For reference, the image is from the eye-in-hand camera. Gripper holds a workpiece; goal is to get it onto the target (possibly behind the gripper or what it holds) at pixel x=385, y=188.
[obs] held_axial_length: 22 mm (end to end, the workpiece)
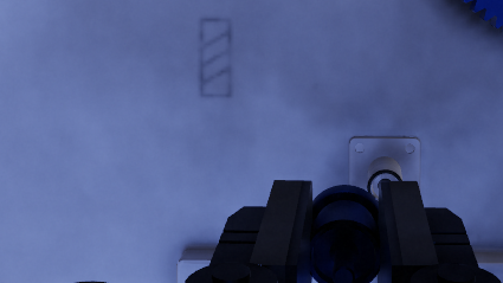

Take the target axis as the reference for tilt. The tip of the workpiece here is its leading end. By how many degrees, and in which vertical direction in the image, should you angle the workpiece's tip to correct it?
8° down

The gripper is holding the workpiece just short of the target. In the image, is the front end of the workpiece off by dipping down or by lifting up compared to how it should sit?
up

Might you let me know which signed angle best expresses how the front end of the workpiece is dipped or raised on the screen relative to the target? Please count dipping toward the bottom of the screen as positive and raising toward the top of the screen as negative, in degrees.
-8°

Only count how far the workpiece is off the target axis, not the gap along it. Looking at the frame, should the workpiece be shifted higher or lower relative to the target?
Lower

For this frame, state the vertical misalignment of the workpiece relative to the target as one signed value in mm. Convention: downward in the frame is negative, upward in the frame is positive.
+2.3 mm

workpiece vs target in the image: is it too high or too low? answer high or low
high

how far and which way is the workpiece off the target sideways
8.2 mm left
